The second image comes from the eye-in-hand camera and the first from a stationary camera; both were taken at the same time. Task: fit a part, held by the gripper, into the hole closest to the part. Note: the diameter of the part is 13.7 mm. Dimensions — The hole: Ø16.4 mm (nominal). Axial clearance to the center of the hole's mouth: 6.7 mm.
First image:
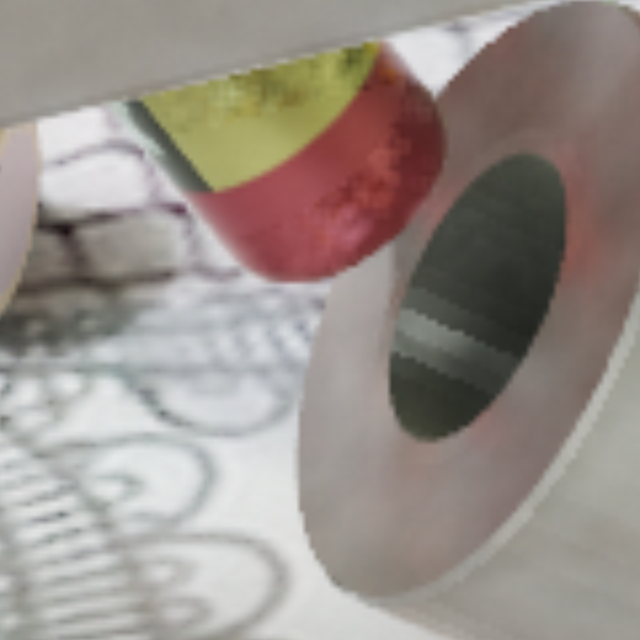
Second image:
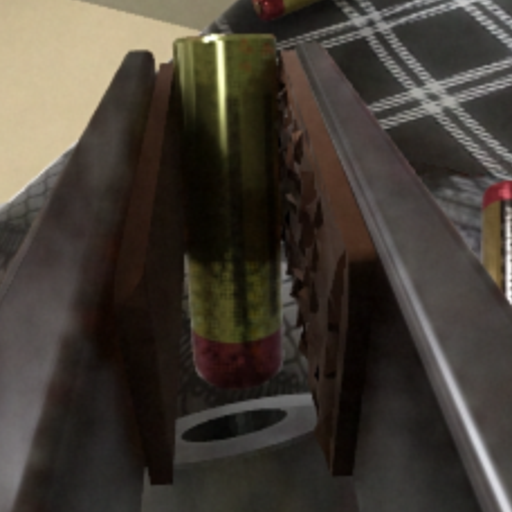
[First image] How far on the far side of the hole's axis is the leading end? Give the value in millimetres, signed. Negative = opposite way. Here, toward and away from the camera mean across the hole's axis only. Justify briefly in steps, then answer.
The first image: leading end at x=367, y=222, hole at x=477, y=296
The second image: leading end at x=239, y=376, hole at x=234, y=424
Let g be the gap along the axis, d the offset away from the first image's camera, and s the offset downward in the first image
s ≈ -1.2 mm
In the first image it looks 6.9 mm out along the axis: 0.89 g + 0.45 d = 6.9
In the second image it looks 2.2 mm across the axis (right is positive): 0.9 d - 0.44 s = 2.2
Solving: g = 6.8 mm, d = 1.9 mm
=> 1.9
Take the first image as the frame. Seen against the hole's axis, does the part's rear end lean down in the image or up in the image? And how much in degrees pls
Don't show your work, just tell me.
Up, 24 degrees
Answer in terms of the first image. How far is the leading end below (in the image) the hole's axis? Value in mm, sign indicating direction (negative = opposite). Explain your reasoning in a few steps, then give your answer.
Leading end at x=367, y=222, hole at x=477, y=296
Gap along the axis ≈ 6.7 mm
Pushed straight in, it lands at x=471, y=269
Its miss has a component of 22.6 px up in the image
Scale that way ≈ 18.88 px/mm
Offset = 22.6 / 18.88 = 1.2 mm
=> -1.2
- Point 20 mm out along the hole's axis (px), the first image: x=163, y=156
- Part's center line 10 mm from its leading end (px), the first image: x=262, y=89
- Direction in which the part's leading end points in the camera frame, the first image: [0.55, 0.71, 0.44]
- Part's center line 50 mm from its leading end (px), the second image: x=223, y=36
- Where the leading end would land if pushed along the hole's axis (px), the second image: x=248, y=421
